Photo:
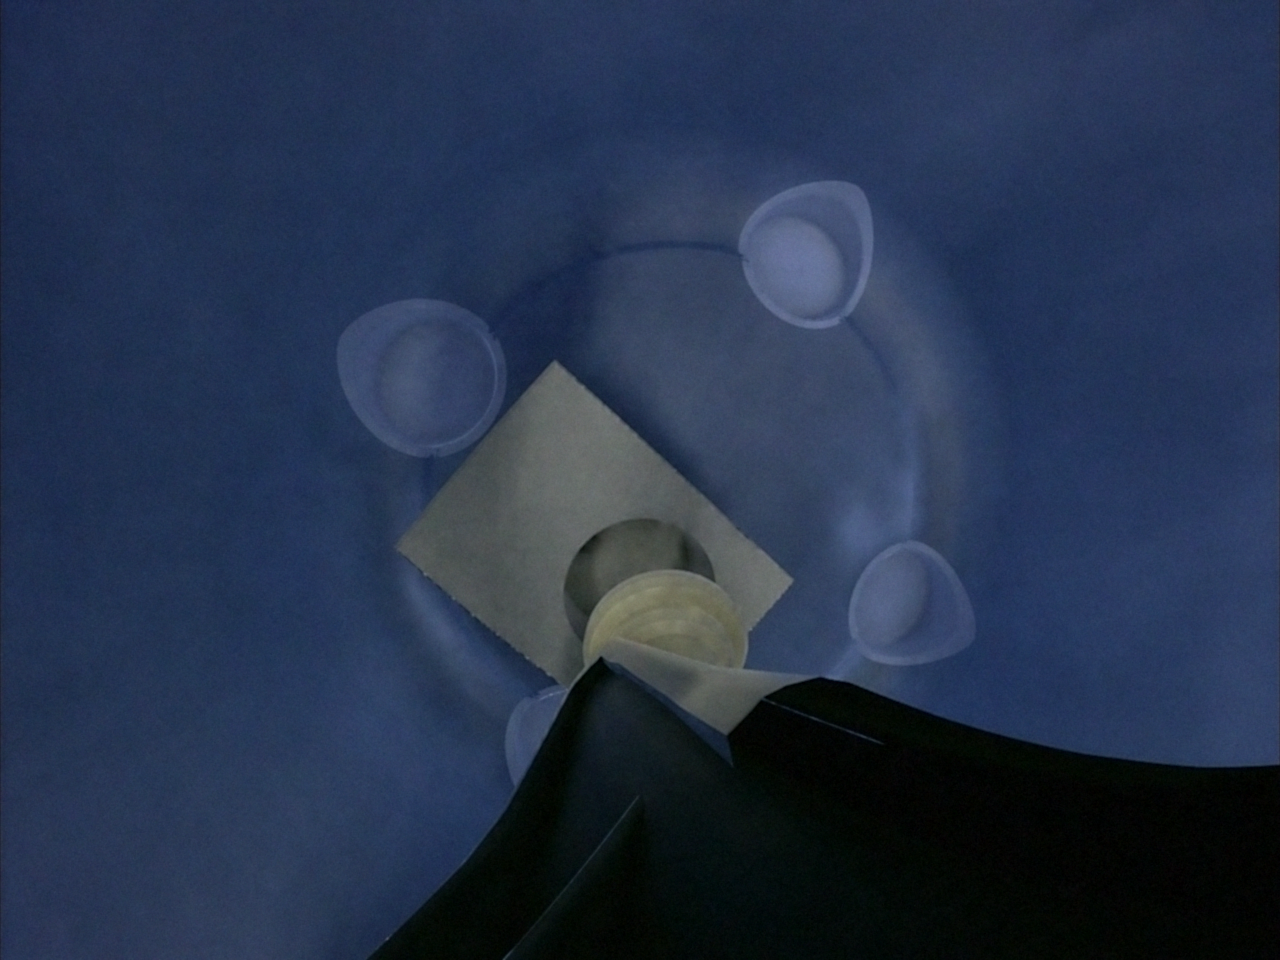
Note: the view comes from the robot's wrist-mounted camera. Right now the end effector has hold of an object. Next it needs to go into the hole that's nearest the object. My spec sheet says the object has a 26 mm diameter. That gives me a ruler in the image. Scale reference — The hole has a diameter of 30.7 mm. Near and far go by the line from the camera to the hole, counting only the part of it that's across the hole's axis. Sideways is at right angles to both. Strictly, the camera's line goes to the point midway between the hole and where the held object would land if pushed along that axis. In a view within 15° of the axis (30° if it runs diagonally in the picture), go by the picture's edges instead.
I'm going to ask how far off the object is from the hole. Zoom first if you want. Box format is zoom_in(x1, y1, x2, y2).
zoom_in(430, 430, 800, 800)
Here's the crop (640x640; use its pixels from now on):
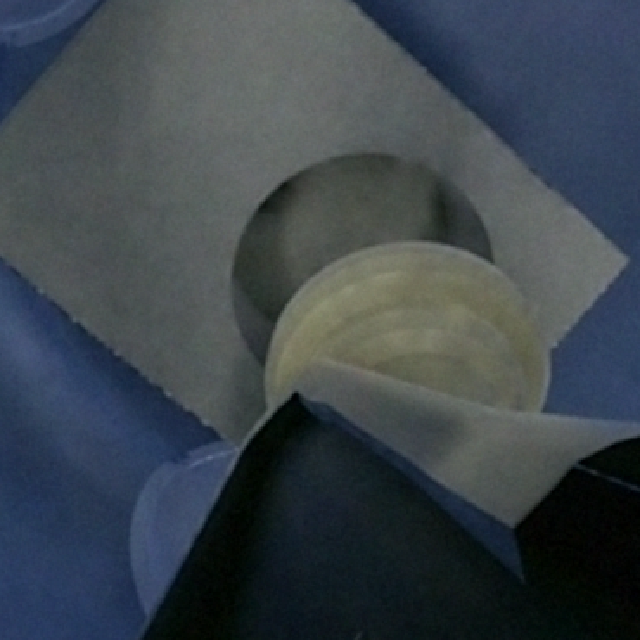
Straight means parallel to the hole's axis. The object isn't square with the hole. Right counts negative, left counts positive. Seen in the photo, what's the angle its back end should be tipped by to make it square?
-8°
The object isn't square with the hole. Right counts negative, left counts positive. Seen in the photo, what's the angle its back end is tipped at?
8°
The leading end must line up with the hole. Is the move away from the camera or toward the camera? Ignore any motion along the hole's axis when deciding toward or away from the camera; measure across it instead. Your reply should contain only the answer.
Toward
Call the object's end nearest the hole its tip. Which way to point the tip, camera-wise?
Away from the camera.
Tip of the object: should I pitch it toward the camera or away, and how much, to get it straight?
Away, 5°
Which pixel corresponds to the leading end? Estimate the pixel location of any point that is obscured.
(406, 366)
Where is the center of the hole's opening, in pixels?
(365, 284)
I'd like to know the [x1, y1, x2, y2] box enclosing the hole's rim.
[231, 153, 494, 407]
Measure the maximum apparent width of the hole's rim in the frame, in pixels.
267 px
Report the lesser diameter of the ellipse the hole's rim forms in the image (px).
251 px
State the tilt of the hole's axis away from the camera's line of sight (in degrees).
19°
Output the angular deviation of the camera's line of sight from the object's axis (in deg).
30°
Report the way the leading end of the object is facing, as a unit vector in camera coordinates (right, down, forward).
[-0.05, -0.22, 0.97]
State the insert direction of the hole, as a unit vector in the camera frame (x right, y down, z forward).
[-0.15, -0.09, 0.99]
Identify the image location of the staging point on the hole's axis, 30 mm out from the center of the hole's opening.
(419, 384)
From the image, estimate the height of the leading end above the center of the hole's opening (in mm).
21.5 mm
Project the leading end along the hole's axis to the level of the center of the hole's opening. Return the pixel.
(370, 298)
